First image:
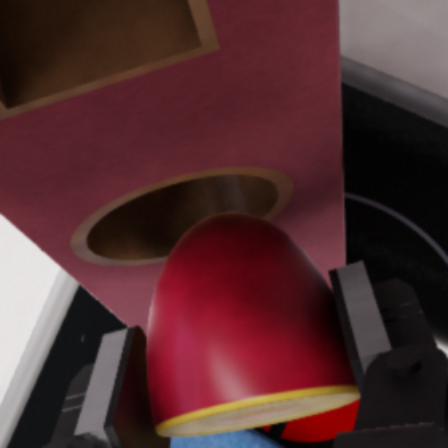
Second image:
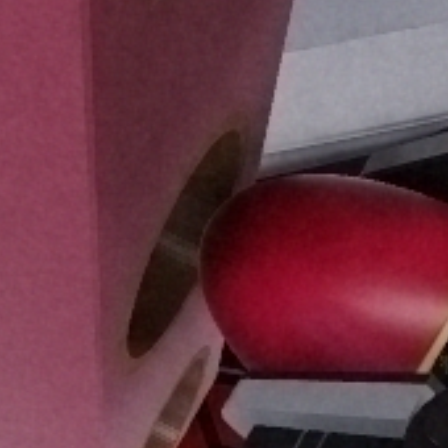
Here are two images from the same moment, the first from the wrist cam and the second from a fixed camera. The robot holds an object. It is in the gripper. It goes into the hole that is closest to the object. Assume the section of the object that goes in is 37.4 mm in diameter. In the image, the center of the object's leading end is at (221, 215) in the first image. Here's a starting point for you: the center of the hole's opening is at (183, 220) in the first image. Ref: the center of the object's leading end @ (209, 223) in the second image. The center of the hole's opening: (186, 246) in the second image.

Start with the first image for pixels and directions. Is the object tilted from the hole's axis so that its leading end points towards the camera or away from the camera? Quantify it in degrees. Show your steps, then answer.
If it were straight, the object would be seen about 70° from end-on
It's seen about 72° from end-on
Its back end leans 72 - 70 = 2° away from the camera, so its leading end points towards the camera
So: towards, 2°
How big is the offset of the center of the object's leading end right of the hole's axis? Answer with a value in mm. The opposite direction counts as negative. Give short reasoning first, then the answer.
Leading end at (221, 215), hole at (183, 220)
Gap along the axis ≈ 0.6 mm
Pushed straight in, it lands at (220, 213)
Its miss has a component of 37.6 px right
Scale that way ≈ 5.12 px/mm
Offset = 37.6 / 5.12 = 7.3 mm
So: 7.3
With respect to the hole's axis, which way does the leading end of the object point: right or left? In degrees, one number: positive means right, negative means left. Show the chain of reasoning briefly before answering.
Leading end at (221, 215)
30 mm back along its center line: (250, 364)
If it were straight, that would be at (265, 360)
The difference has a component of 15.0 px left
At about 5.36 px/mm, that's 15.0 / 5.36 = 2.8 mm
Its back end leans asin(2.8 / 30) = 5° that way, so its leading end points right
So: 5
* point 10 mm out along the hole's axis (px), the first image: (197, 267)
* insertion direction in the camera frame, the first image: [-0.27, -0.91, 0.31]
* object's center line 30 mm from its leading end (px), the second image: (377, 316)
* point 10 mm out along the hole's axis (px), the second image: (244, 273)
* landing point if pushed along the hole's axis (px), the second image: (206, 222)
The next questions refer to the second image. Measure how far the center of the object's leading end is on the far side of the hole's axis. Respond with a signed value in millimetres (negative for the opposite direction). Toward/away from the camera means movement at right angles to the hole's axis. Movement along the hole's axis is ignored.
5.8
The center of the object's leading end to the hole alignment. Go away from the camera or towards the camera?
towards
